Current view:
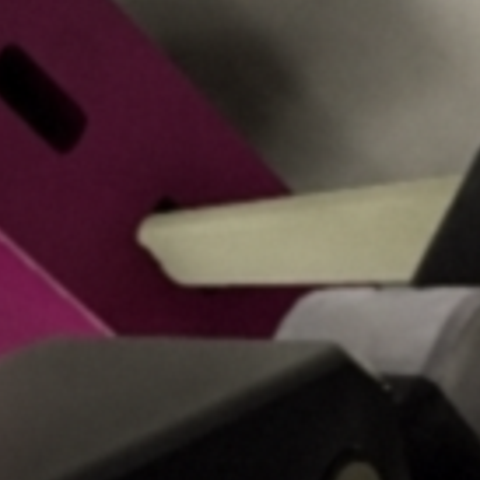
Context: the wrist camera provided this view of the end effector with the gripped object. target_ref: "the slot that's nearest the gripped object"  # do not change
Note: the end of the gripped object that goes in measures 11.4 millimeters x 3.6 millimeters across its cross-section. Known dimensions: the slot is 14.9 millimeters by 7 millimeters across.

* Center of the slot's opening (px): [188, 247]
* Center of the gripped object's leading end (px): [158, 250]
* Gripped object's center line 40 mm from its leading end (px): [405, 233]
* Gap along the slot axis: 0.3 mm
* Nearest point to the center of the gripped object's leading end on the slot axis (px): [190, 247]
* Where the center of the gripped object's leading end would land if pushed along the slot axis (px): [156, 250]
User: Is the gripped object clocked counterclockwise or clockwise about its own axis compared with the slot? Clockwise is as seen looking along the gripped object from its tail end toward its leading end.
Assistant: Clockwise
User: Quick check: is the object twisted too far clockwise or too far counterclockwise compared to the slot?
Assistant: clockwise
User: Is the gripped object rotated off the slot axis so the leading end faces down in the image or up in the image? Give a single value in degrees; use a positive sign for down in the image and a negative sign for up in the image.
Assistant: -4
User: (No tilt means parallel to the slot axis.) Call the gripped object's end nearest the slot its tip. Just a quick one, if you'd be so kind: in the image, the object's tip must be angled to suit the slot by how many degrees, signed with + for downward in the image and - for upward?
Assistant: +4°
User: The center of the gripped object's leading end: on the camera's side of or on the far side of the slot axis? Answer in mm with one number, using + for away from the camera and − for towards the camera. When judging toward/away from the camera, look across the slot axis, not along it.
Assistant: -5.4
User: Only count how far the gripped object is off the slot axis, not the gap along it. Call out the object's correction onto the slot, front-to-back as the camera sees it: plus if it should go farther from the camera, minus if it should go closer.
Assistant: +5.4 mm
